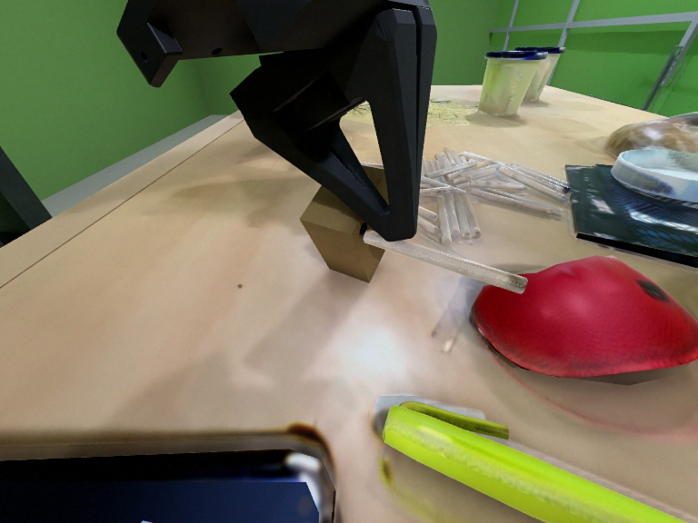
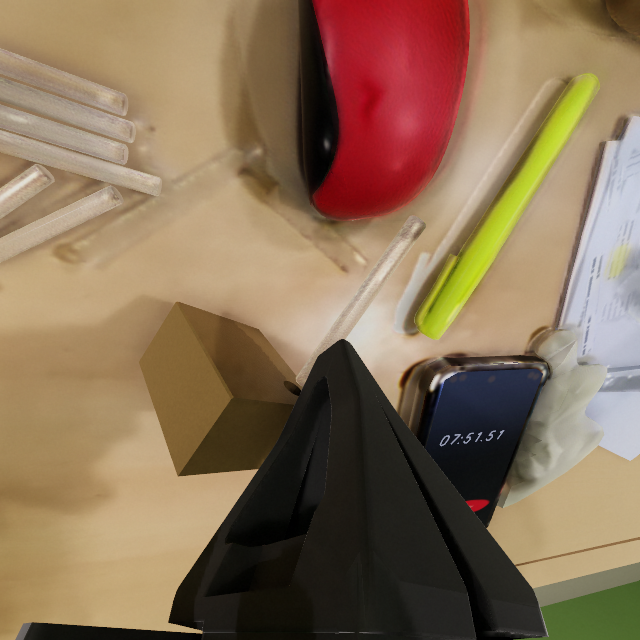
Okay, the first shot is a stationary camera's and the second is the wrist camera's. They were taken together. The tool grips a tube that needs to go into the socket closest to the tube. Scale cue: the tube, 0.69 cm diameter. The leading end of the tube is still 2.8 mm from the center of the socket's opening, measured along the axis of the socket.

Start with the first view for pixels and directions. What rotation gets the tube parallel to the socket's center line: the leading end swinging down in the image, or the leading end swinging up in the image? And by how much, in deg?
1° down
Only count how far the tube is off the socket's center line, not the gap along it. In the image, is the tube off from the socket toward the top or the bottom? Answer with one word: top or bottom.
bottom
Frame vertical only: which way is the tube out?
Toward the bottom
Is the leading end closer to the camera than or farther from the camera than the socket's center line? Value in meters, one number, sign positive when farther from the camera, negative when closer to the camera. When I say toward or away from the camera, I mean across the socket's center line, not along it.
-0.0014
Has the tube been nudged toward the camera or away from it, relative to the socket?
Toward it
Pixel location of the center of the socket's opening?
(363,230)
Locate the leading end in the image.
(366,235)
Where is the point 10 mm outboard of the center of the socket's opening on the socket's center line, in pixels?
(381,235)
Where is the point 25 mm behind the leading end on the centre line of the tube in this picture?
(413,251)
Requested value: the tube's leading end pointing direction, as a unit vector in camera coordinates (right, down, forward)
[-0.87, -0.32, 0.38]
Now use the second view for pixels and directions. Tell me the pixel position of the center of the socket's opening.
(293,388)
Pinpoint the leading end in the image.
(302,383)
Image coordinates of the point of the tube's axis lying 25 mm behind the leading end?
(340,330)
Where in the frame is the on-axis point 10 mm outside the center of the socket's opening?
(308,367)
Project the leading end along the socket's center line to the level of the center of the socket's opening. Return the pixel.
(297,389)
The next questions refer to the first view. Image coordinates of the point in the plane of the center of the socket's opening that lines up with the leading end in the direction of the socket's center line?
(360,234)
